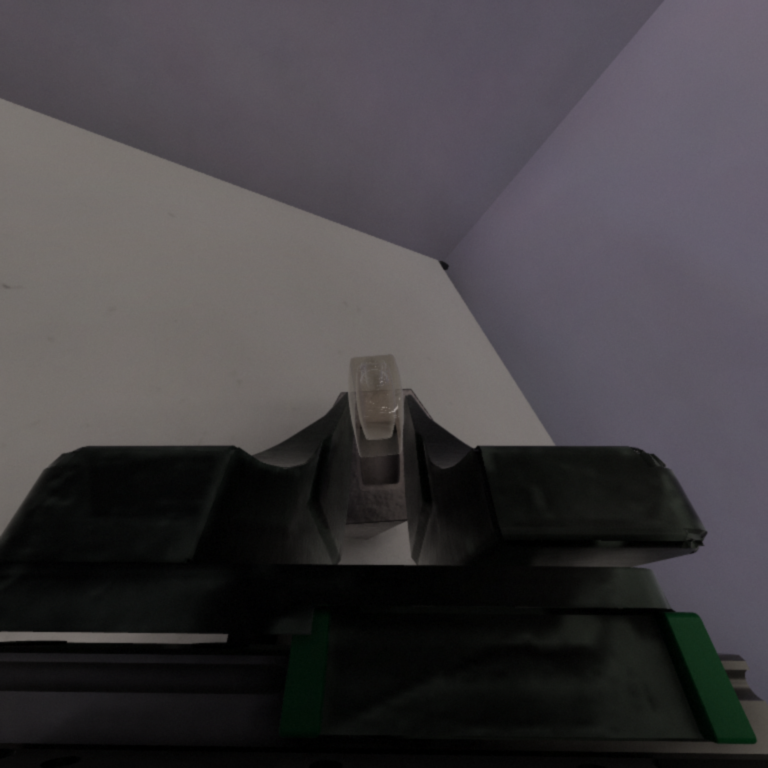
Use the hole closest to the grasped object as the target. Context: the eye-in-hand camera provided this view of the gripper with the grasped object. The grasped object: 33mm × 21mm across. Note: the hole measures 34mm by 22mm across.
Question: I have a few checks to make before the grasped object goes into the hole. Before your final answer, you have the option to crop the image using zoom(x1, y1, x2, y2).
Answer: zoom(300, 300, 520, 520)
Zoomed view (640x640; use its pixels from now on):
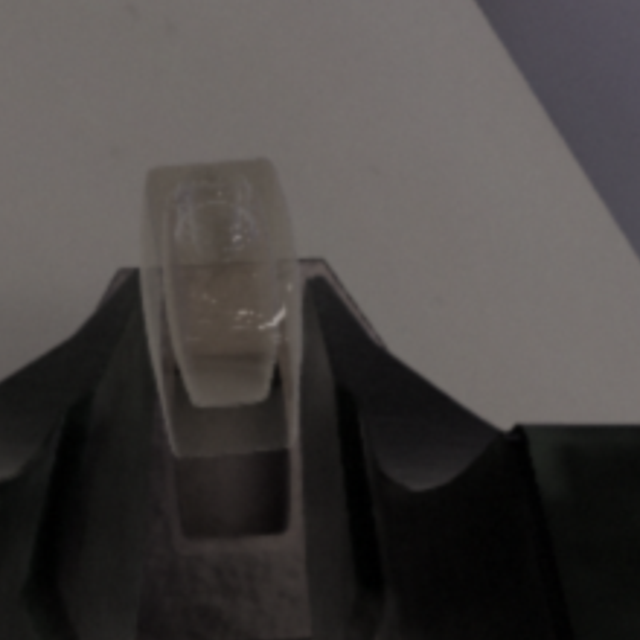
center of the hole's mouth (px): [230, 443]
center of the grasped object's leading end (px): [225, 359]
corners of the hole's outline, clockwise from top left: [169, 357], [282, 351], [295, 533], [176, 540]
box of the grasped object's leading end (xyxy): [157, 267, 302, 463]
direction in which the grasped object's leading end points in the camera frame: [0.02, 0.54, 0.84]
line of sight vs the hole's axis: 6°
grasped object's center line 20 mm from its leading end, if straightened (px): [224, 333]

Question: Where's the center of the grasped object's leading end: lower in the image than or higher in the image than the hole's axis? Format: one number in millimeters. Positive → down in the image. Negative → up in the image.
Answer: -10.5

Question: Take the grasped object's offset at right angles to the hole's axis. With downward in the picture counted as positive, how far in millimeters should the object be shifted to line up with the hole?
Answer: +10.5 mm

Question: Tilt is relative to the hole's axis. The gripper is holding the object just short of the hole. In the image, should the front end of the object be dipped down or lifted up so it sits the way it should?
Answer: up

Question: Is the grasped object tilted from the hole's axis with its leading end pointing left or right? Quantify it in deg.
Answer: 2° right

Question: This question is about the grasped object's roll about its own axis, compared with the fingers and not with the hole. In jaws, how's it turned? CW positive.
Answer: -6°

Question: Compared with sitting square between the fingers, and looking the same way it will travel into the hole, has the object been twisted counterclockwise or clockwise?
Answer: counterclockwise

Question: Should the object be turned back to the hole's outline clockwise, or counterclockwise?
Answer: clockwise

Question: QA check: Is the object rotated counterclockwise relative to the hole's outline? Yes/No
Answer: Yes
